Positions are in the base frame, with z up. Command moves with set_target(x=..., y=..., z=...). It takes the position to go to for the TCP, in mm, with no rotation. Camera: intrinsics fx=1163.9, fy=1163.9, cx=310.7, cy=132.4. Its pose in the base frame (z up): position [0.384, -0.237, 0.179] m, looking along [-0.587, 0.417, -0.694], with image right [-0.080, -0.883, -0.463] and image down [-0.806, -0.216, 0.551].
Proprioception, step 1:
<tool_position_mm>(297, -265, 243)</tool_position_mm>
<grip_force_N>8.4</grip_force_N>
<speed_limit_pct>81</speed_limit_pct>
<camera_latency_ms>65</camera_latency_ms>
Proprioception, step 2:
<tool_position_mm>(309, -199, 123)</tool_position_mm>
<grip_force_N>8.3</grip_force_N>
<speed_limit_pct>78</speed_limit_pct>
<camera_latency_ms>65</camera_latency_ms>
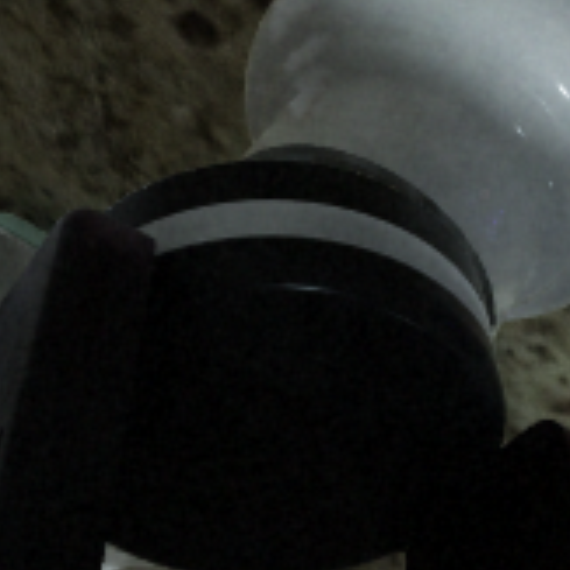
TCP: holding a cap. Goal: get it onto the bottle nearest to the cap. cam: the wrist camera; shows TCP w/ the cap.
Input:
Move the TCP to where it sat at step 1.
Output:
set_target(x=297, y=-265, z=243)
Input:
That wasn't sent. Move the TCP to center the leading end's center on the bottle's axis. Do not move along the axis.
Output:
set_target(x=305, y=-201, z=123)
